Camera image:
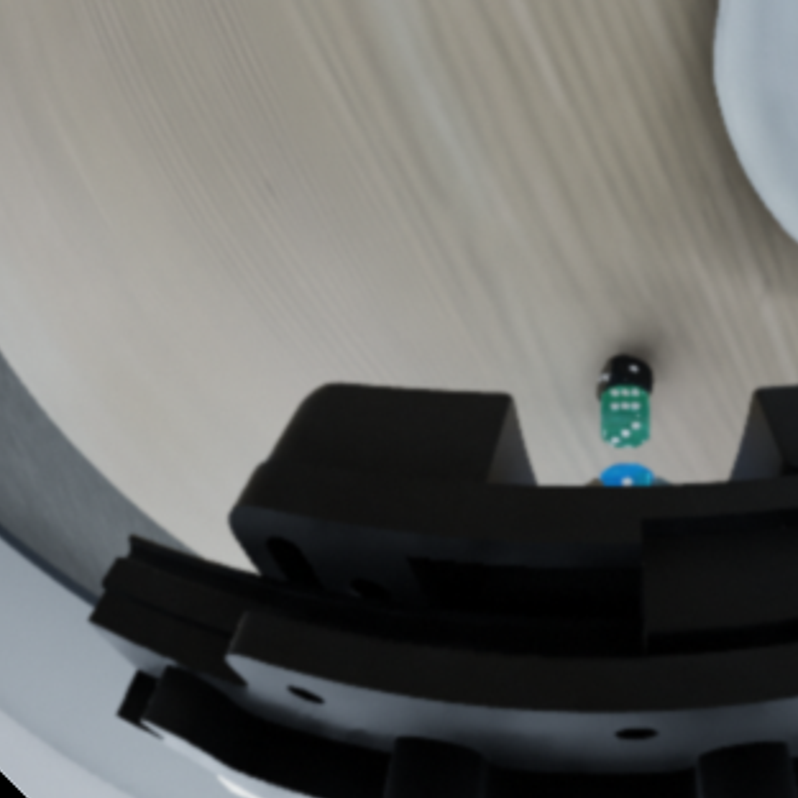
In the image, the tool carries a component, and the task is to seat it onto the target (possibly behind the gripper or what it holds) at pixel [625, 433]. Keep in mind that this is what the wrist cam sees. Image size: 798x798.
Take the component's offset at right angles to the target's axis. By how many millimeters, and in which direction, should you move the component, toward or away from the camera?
3.4 mm toward the camera
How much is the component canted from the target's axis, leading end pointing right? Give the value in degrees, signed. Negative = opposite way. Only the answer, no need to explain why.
0
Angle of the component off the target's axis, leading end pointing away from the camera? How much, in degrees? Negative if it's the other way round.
-1
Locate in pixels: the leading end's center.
(626, 478)
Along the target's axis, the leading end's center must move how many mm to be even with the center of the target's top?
14.5 mm
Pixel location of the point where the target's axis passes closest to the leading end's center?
(627, 470)
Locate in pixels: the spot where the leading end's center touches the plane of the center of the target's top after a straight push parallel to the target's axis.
(625, 441)
